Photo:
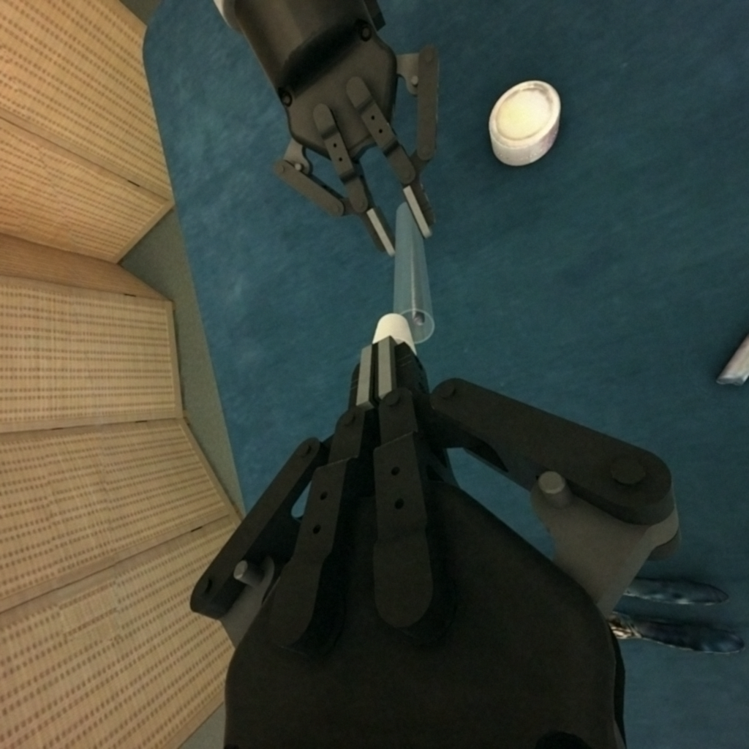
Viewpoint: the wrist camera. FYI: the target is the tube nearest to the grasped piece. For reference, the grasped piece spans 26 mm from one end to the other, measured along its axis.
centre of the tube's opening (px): (413, 327)
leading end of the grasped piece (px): (393, 326)
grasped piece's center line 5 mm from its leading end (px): (393, 331)
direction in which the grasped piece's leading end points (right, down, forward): [0.04, -0.64, 0.76]
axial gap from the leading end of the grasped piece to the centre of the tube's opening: 1.7 mm
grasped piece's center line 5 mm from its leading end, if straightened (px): (392, 331)
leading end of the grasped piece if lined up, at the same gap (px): (413, 329)
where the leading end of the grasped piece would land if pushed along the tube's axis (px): (393, 324)

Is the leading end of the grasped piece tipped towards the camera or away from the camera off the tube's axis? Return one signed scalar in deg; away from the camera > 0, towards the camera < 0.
0

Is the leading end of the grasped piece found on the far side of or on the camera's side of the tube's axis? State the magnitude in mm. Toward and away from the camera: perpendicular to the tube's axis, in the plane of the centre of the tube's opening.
camera's side, 2.1 mm

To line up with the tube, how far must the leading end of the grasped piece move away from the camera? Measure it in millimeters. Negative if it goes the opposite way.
2.1
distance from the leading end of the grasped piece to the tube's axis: 10.6 mm
